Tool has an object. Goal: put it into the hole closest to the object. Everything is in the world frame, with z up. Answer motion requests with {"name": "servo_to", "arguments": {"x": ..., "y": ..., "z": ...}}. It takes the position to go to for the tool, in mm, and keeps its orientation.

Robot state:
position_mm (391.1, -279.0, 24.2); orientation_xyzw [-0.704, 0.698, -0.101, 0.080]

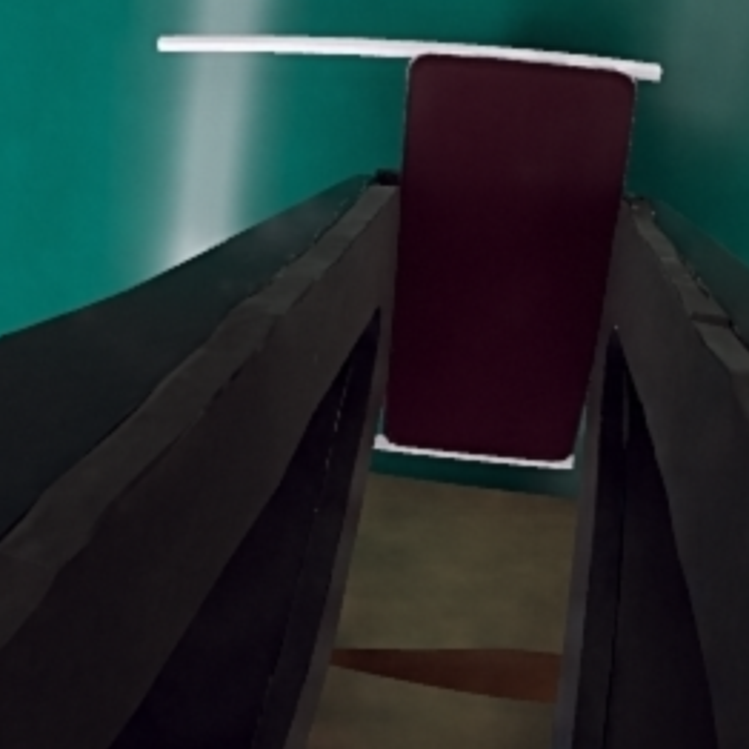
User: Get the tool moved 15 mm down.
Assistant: {"name": "servo_to", "arguments": {"x": 391.1, "y": -279.0, "z": 9.2}}
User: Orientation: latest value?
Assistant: [-0.704, 0.698, -0.101, 0.080]
